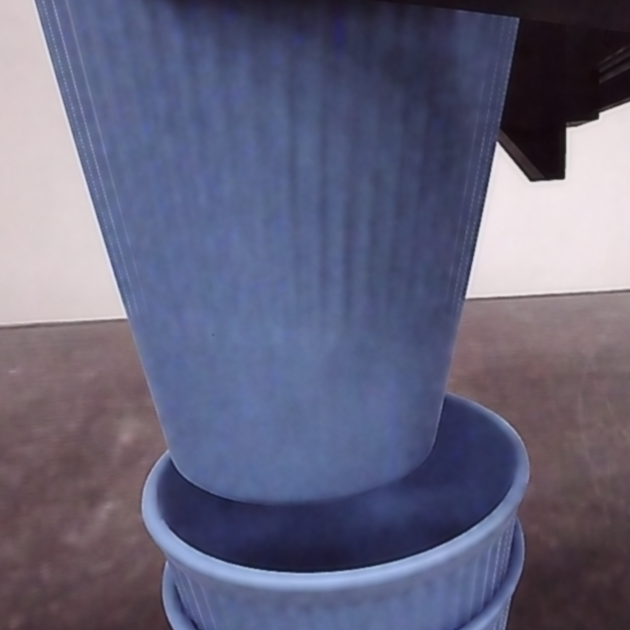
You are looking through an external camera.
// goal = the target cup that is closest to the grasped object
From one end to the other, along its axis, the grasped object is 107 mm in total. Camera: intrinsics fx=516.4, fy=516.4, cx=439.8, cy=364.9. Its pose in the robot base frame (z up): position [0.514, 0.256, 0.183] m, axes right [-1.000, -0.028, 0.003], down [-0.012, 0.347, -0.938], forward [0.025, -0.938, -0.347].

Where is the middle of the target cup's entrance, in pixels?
[346, 449]
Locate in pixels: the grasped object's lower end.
[310, 435]
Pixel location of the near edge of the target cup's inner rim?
[363, 567]
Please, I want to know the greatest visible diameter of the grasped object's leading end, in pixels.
263 px
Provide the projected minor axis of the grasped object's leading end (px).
119 px
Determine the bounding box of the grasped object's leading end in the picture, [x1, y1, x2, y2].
[171, 388, 434, 509]
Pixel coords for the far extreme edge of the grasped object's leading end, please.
[309, 388]
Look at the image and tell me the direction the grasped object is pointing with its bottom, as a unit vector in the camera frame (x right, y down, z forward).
[-0.06, 0.94, 0.33]
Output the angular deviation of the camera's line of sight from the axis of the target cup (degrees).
60.9°
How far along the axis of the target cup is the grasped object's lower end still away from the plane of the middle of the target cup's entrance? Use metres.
0.004 m
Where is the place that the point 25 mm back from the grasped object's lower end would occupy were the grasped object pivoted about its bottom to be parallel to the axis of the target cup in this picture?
[300, 327]
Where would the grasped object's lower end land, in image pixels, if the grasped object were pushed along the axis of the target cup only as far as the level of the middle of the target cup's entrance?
[312, 451]
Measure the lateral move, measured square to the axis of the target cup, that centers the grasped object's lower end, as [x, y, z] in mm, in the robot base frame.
[-7.6, -1.2, 0.0]
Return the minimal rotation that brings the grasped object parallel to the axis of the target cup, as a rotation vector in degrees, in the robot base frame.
[-1, 3, 0]
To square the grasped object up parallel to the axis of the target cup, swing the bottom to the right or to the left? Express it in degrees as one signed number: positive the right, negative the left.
3.3
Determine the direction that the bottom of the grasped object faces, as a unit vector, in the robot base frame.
[0.05, 0.02, -1.00]
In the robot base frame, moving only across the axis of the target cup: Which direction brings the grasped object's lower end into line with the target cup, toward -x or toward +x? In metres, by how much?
-x, 0.008 m
